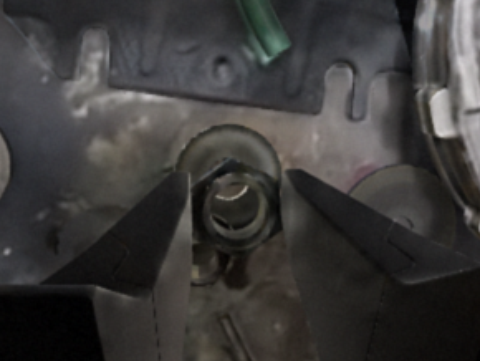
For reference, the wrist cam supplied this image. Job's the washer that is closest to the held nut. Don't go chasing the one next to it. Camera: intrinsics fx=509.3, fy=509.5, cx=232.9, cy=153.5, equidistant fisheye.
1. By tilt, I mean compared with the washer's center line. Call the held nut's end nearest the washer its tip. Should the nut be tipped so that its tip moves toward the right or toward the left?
Its tip should move toward the left.
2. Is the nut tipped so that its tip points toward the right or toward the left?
Its tip points toward the right.
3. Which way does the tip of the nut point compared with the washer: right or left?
Right
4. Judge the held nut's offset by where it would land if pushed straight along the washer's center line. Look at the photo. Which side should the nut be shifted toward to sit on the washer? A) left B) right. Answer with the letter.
B
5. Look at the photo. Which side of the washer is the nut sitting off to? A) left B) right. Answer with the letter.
A
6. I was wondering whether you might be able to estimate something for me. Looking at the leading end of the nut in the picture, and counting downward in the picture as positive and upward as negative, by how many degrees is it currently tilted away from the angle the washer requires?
+5°
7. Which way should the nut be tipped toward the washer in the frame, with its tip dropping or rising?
rising
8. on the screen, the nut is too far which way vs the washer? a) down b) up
a
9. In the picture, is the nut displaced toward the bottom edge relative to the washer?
Yes
